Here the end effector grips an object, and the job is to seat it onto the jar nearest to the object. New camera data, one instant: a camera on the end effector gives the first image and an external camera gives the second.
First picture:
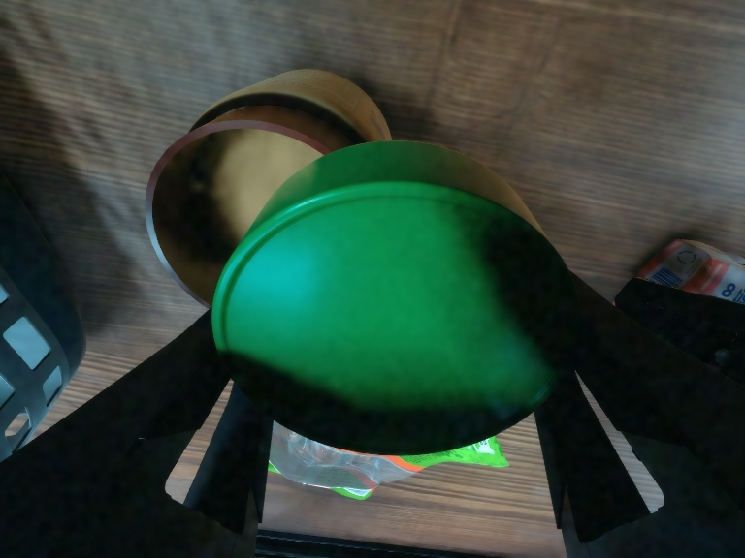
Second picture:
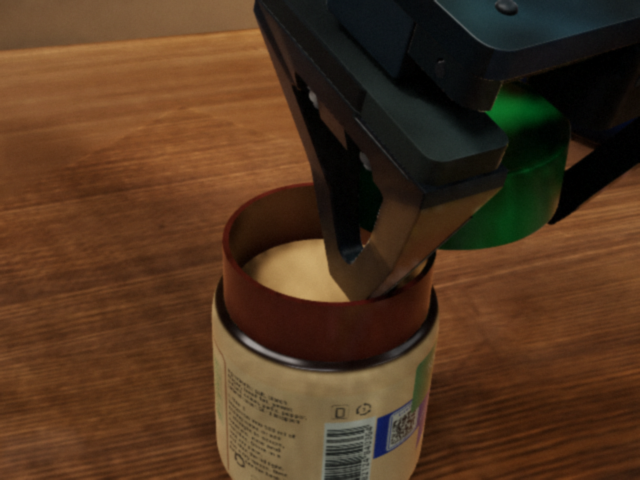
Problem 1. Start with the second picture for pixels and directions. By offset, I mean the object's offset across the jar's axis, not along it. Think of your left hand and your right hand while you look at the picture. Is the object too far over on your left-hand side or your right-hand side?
It's too far over on the right-hand side.
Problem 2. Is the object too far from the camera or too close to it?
Too far from the camera, by 14.7 mm.
